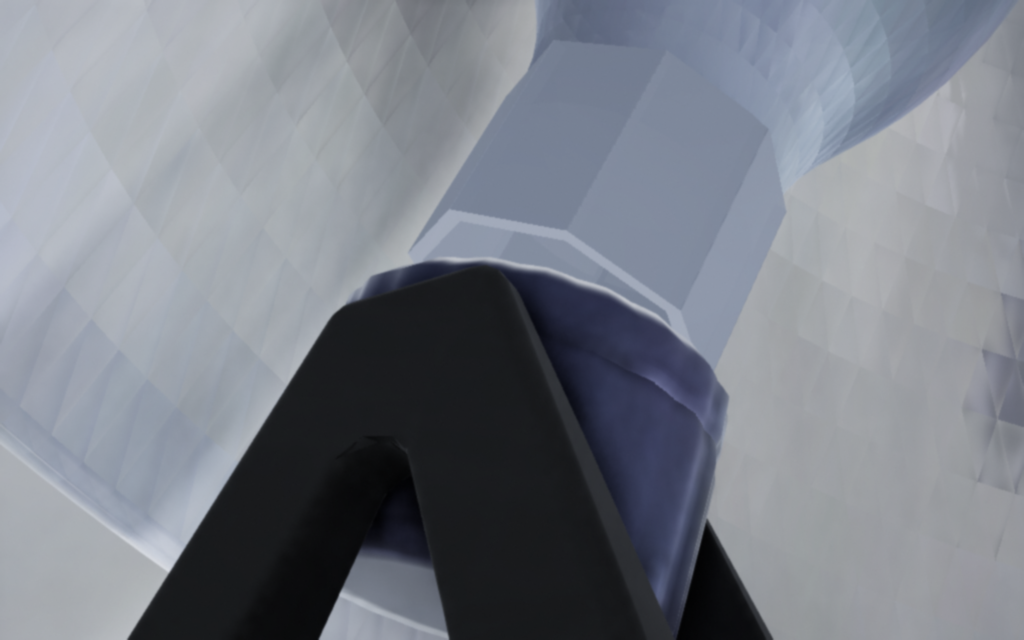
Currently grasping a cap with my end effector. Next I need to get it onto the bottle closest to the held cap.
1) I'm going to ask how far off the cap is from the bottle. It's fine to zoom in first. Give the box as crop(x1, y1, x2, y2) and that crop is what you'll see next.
crop(340, 60, 890, 610)
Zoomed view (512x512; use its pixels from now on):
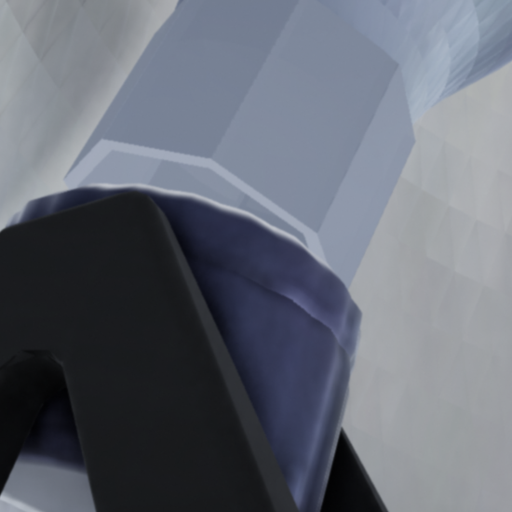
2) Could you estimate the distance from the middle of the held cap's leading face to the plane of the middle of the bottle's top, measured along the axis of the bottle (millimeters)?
3.2 mm
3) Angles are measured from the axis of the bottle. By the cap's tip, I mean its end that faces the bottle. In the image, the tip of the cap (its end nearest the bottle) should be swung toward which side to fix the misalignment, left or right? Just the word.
right
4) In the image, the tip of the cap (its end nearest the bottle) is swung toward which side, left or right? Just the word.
left
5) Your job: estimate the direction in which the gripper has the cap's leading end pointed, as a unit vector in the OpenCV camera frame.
[0.28, -0.86, 0.42]
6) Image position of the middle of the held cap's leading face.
(186, 268)
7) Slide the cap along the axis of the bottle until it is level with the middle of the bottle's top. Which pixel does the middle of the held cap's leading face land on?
(200, 242)
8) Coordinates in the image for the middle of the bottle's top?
(200, 241)
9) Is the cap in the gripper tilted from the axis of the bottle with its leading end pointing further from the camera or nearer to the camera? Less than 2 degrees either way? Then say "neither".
neither
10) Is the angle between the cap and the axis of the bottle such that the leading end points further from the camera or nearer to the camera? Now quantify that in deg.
nearer, 1 degree
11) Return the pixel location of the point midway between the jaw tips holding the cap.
(176, 314)
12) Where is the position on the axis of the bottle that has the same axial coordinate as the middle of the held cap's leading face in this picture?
(185, 267)
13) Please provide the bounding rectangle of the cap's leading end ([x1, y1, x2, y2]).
[22, 173, 359, 344]
